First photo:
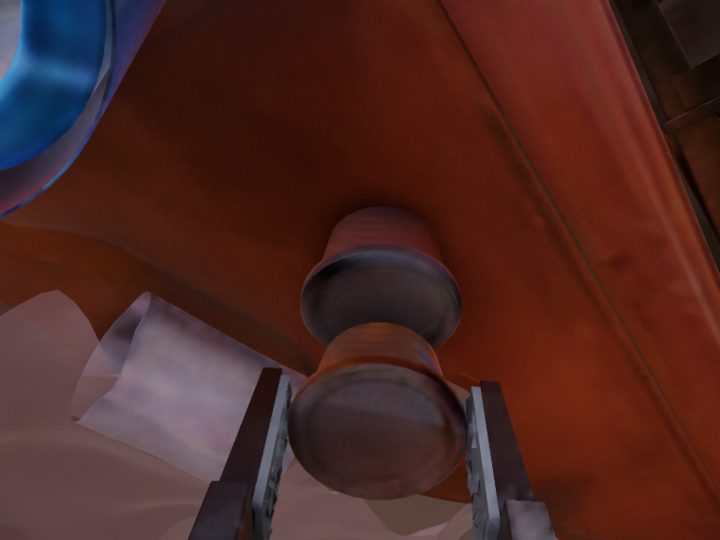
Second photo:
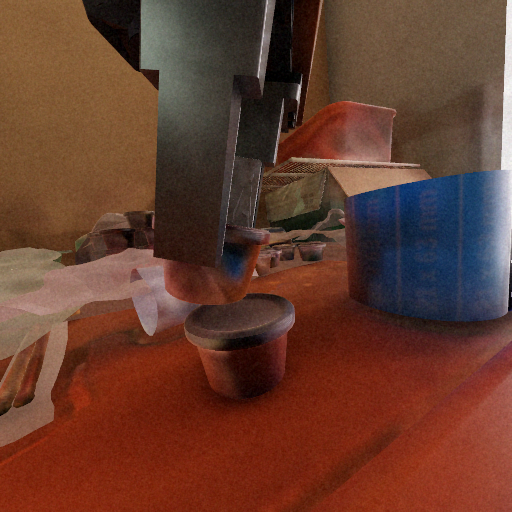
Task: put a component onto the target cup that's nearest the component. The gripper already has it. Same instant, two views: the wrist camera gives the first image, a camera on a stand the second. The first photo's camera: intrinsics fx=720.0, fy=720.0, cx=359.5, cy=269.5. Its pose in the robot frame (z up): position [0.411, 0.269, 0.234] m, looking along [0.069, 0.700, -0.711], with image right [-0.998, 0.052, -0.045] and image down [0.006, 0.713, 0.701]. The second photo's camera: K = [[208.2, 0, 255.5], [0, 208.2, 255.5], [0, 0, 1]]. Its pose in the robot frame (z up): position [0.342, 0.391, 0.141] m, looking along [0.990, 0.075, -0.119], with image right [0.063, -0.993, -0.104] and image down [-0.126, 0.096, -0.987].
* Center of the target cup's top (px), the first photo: (380, 314)
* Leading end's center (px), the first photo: (380, 368)
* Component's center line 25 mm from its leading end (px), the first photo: (377, 436)
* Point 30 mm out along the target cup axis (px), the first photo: (377, 414)
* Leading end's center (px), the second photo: (207, 290)
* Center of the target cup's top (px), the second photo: (239, 308)
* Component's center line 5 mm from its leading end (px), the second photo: (209, 277)
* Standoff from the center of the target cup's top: 8.1 mm
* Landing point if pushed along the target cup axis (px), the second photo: (210, 310)
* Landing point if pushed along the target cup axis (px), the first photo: (381, 344)
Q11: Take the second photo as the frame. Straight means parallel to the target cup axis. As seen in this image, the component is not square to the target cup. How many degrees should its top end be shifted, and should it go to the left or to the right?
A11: 14 degrees, to the left
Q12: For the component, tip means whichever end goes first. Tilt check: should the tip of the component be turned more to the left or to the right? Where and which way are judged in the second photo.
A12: right
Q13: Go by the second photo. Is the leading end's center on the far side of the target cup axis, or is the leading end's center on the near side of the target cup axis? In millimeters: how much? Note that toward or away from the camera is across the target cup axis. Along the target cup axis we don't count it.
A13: Far side, 3.1 mm
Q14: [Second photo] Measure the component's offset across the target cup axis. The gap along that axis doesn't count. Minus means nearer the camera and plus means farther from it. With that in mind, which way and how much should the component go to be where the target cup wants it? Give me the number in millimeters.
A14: -3.1 mm
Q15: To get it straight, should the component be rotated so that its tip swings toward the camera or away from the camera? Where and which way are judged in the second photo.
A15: Toward the camera
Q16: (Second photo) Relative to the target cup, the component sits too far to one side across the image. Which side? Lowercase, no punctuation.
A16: left
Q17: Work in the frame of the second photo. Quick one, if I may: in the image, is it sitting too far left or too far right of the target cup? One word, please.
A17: left
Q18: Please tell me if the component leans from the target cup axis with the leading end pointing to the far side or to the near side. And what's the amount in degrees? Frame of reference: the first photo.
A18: Far side, 14°
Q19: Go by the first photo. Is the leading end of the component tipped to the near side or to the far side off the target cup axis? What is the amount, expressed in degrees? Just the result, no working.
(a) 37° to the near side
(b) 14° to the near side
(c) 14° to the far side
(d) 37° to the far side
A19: c
